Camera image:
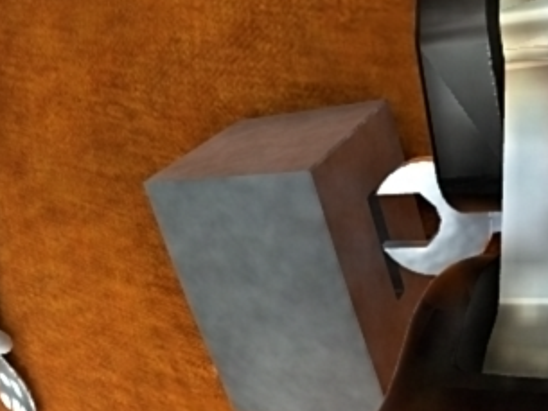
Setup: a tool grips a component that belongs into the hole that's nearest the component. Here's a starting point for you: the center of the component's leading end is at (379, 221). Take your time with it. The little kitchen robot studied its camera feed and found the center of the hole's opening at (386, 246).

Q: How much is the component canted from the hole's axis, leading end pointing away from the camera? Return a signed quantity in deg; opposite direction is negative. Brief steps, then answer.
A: Leading end at (379, 221)
10 mm back along its center line: (419, 218)
If it were straight, that would be at (418, 218)
The difference has a component of 1.7 px farther from the camera
At about 1.66 px/mm, that's 1.7 / 1.66 = 1.0 mm
Its tail end leans asin(1.0 / 10) = 6° that way, so its leading end points closer to the camera
Final answer: -6

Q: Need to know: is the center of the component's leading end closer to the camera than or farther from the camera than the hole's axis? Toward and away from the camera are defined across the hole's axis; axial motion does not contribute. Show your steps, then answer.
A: Leading end at (379, 221), hole at (386, 246)
Gap along the axis ≈ 0.7 mm
Pushed straight in, it lands at (376, 221)
Its miss has a component of 8.1 px closer to the camera
Scale that way ≈ 1.8 px/mm
Offset = 8.1 / 1.8 = 4.5 mm
Final answer: Closer

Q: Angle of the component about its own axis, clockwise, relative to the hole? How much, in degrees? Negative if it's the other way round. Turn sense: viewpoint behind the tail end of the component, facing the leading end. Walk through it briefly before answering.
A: Across its leading end, its midline runs from (373, 188) to (385, 253)
Matched to the hole, that would run from (371, 190) to (387, 251)
So it's rolled about 9° clockwise
Final answer: 9

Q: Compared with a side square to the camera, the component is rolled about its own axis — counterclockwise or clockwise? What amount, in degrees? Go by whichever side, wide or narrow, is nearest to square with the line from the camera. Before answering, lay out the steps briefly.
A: Across its leading end, its midline runs from (373, 188) to (385, 253)
Square to the camera, that would run from (376, 187) to (382, 255)
So it's rolled about 17° counterclockwise
Final answer: 17° counterclockwise

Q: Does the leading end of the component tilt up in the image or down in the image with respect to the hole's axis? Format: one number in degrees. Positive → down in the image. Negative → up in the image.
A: 1

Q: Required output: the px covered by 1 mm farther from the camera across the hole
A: 1.8
